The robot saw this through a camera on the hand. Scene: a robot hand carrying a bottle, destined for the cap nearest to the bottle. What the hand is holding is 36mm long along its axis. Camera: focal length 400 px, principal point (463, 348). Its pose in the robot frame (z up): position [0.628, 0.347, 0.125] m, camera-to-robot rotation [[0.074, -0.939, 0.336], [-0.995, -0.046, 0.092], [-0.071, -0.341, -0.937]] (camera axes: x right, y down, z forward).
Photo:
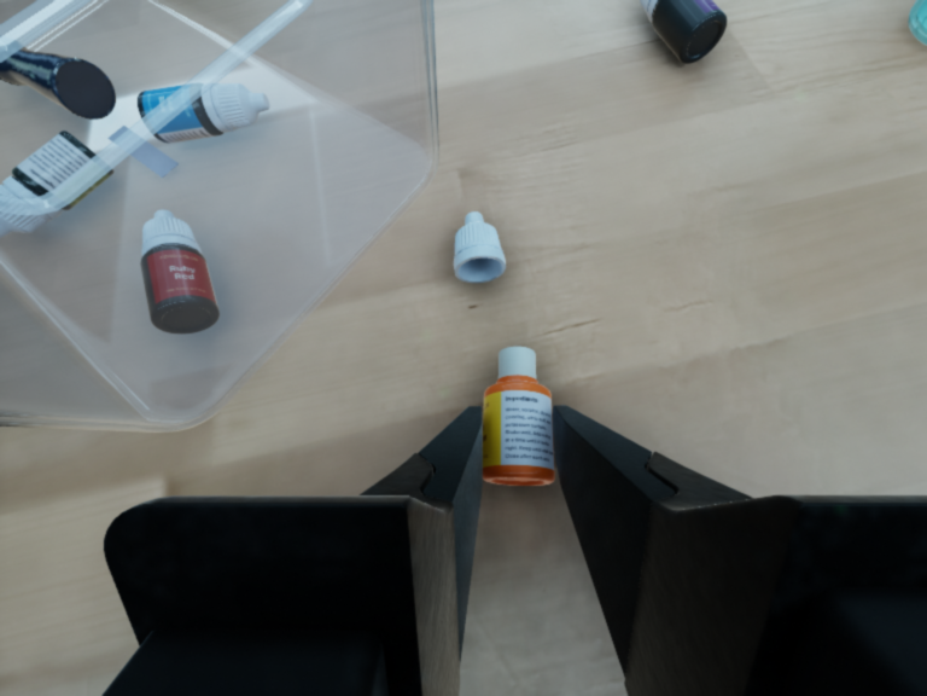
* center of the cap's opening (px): (480, 270)
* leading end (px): (516, 354)
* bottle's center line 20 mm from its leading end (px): (517, 420)
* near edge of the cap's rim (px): (477, 258)
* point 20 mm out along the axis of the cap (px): (486, 325)
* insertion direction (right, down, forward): [-0.09, -0.93, 0.35]
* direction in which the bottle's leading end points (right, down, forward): [0.05, -0.90, 0.43]
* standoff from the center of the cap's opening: 31.1 mm
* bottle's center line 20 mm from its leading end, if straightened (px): (526, 421)
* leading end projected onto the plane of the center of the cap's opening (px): (503, 263)
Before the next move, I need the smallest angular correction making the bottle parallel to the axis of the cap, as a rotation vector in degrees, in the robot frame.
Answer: [1, -5, 8]
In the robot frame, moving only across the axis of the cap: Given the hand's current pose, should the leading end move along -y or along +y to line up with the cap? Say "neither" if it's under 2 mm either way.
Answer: +y
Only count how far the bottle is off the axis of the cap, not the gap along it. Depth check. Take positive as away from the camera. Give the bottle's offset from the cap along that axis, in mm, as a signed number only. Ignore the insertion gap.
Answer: -1.9
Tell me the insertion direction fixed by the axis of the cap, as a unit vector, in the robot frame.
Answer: [0.99, 0.16, 0.00]
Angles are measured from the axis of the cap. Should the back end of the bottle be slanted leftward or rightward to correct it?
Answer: It should be slanted rightward.
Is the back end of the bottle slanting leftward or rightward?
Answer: It slants leftward.
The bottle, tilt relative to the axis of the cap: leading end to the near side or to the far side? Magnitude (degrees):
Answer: far side, 6 deg
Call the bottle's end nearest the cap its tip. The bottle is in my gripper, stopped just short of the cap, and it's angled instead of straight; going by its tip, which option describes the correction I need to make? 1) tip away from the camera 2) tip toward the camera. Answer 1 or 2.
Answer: 2
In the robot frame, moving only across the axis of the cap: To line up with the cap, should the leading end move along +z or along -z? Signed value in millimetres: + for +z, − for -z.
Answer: -2.4
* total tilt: 9 deg
